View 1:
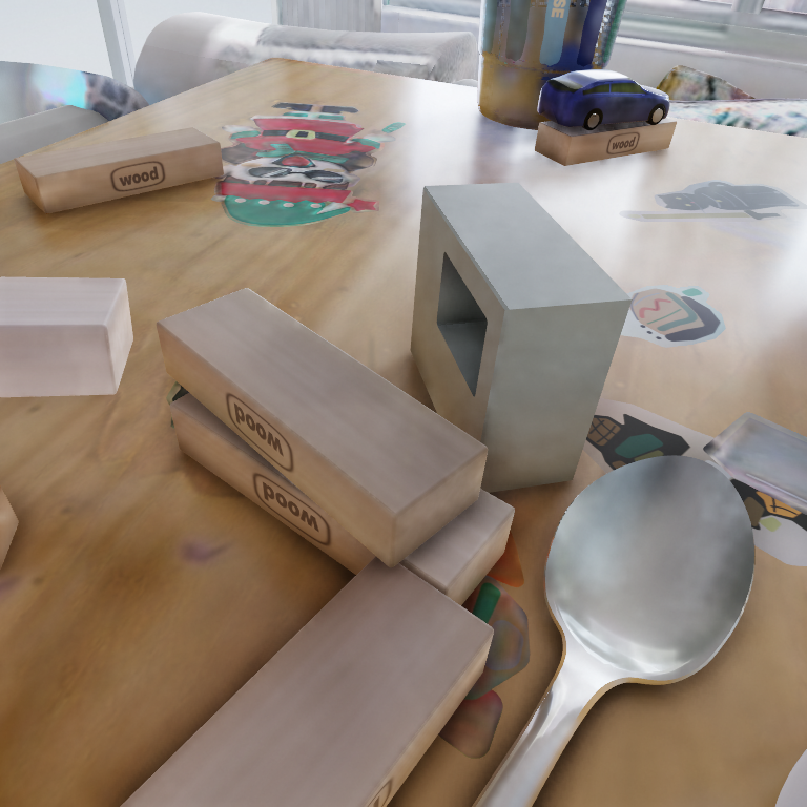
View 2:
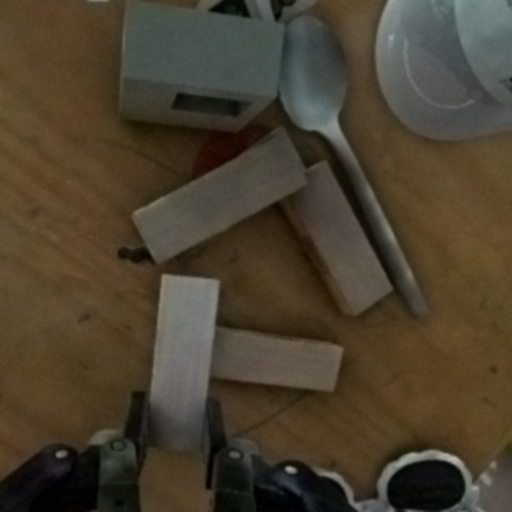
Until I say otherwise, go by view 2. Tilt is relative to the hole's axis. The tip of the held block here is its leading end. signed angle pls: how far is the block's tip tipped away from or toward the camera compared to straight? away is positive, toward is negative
+4°
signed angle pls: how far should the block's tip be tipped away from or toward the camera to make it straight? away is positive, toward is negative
-4°
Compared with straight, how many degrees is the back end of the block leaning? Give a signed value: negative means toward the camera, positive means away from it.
-4°
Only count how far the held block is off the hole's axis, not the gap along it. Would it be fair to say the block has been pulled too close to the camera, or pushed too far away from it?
pulled
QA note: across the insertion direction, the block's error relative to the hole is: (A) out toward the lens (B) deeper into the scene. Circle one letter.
A
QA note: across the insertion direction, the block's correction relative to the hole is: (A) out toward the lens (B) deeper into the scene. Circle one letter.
B
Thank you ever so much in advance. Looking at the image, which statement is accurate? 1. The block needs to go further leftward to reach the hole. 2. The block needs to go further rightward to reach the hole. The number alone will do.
2
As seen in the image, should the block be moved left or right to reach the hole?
Right
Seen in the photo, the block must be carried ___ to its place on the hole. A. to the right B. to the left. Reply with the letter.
A
